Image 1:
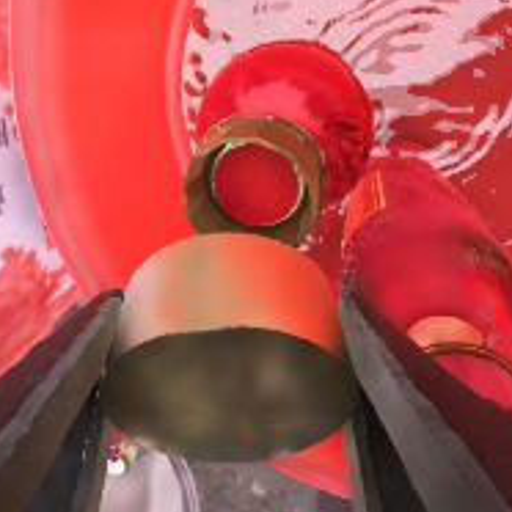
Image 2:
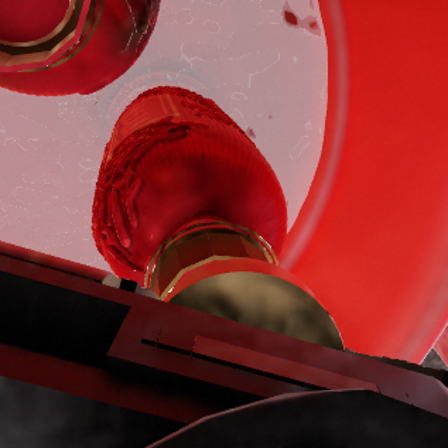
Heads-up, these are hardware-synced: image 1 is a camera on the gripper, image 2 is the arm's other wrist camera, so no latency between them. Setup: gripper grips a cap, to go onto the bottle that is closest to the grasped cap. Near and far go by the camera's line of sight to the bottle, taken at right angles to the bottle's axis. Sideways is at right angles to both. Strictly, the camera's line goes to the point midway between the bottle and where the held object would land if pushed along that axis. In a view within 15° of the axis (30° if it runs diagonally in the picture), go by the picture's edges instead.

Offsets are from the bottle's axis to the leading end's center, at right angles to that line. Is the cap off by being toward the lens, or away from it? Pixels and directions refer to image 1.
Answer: Away from the lens, 8.5 mm.

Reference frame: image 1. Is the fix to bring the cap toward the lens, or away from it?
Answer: Toward the lens, 8.5 mm.

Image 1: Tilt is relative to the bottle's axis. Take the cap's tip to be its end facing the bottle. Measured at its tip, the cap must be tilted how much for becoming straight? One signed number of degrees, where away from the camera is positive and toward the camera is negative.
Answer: +9°

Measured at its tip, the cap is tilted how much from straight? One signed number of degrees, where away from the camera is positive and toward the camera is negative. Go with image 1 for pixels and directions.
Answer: -9°

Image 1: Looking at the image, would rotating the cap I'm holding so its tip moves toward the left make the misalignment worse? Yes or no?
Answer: Yes

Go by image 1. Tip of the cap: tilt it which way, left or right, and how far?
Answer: 18° to the right

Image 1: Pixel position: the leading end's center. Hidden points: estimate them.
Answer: [229, 307]

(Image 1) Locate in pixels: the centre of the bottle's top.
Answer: [246, 203]

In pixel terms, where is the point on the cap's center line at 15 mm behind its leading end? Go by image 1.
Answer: [228, 370]

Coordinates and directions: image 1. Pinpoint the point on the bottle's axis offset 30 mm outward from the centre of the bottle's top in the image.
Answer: [220, 255]

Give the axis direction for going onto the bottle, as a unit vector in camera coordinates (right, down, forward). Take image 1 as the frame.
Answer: [0.24, -0.32, 0.92]

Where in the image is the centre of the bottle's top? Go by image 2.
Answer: [222, 313]

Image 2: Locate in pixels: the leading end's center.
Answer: [241, 346]

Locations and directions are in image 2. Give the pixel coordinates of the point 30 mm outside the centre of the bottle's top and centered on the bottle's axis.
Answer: [239, 368]

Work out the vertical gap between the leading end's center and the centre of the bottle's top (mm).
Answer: 35.3

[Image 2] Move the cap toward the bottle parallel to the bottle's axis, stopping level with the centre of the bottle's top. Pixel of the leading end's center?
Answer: [220, 284]

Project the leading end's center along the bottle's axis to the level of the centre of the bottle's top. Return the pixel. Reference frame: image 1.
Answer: [257, 234]

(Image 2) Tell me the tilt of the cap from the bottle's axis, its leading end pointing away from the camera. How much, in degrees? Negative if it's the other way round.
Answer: 19
